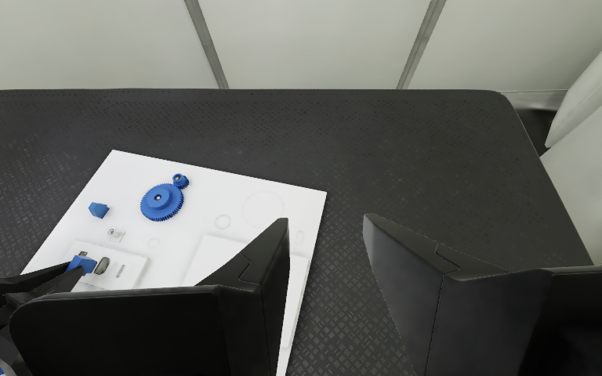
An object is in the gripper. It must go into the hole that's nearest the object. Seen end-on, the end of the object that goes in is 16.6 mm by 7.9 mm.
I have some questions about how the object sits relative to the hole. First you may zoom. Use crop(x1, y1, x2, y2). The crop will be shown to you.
crop(20, 220, 120, 320)
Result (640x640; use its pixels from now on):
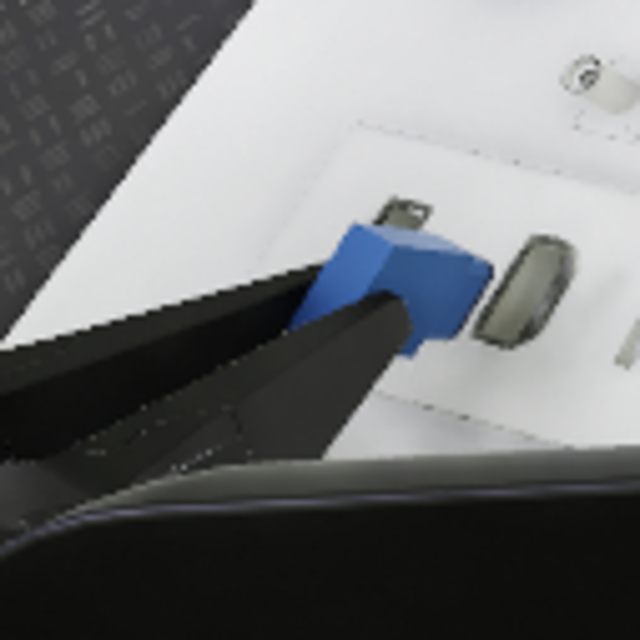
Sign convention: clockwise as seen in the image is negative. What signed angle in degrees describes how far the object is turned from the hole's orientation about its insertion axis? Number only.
-10
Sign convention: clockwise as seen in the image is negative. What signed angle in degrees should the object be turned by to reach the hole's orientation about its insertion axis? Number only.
10
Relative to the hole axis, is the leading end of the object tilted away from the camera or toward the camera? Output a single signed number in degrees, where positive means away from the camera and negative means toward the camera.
-6
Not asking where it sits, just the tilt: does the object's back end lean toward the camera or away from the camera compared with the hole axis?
Away
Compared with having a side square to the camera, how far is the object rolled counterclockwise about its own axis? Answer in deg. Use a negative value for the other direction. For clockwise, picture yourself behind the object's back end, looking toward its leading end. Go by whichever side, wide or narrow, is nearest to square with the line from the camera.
-17
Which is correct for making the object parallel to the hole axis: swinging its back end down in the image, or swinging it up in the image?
Up
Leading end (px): (462,298)
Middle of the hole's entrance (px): (529,292)
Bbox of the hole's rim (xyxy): [478, 242, 573, 340]
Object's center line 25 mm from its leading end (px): (345,286)
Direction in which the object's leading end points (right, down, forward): [0.19, 0.35, 0.92]
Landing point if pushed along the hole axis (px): (514,318)
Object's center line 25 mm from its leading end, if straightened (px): (372,264)
